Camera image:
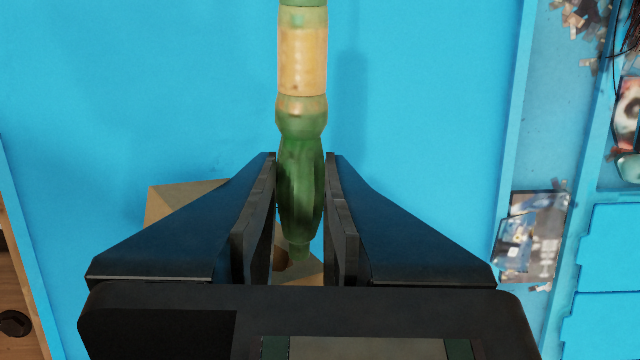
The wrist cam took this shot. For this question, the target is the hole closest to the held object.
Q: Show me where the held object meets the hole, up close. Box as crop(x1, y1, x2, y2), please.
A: crop(130, 50, 440, 360)
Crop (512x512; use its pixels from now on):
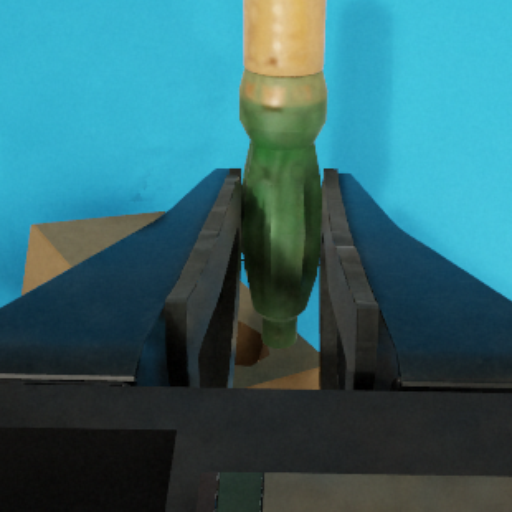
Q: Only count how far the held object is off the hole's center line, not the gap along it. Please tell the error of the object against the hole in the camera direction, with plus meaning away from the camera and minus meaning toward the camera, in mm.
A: -13 mm
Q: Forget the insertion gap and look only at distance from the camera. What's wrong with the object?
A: Too close to the camera.
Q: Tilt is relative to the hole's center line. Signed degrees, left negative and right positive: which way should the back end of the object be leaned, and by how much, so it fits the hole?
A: +13°
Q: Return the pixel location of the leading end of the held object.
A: (279, 340)
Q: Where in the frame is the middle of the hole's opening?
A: (229, 341)
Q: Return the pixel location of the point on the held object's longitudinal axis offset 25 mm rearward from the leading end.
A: (281, 223)
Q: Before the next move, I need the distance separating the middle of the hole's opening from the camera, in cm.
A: 18.7 cm
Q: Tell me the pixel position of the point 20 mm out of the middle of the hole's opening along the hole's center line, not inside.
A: (250, 261)
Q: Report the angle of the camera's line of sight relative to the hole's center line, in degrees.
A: 57
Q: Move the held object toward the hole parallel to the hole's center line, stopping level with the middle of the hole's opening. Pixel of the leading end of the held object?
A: (265, 389)
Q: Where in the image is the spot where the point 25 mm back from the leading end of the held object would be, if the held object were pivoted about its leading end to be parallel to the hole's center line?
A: (311, 227)
